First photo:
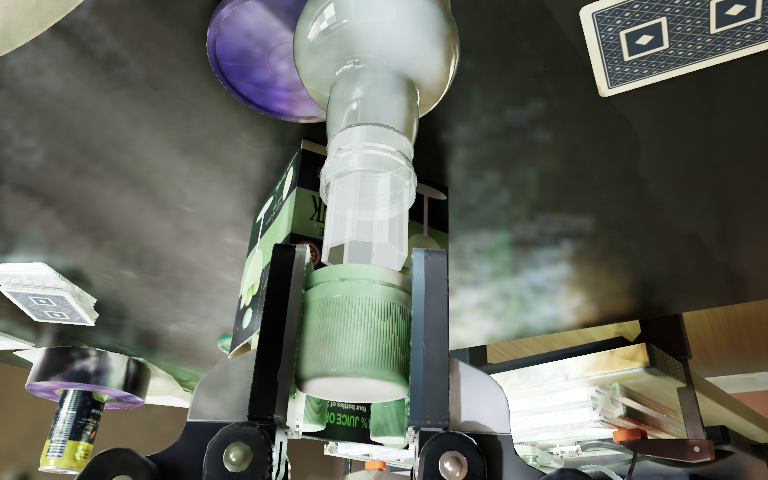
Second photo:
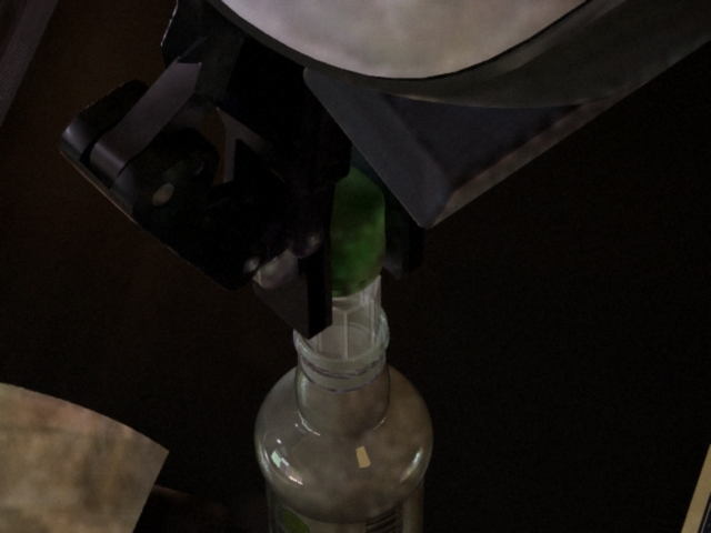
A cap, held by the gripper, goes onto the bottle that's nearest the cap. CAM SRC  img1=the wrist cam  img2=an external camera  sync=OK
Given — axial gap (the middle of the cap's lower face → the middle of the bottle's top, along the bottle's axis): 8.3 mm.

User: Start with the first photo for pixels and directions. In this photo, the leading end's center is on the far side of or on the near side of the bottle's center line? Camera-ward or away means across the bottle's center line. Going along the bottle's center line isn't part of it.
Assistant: near side

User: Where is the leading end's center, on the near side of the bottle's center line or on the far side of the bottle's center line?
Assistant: near side

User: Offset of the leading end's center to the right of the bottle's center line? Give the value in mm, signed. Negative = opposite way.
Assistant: -0.4
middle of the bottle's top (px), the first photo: (363, 258)
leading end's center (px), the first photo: (359, 287)
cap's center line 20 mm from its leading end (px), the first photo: (354, 376)
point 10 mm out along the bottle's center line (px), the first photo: (361, 298)
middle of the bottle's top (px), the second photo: (340, 282)
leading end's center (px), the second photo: (333, 258)
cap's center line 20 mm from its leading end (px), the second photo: (332, 207)
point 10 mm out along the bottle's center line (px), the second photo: (339, 257)
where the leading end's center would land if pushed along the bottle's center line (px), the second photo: (334, 278)
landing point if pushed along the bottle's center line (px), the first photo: (362, 254)

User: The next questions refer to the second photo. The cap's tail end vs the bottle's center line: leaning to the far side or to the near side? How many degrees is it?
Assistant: near side, 1°
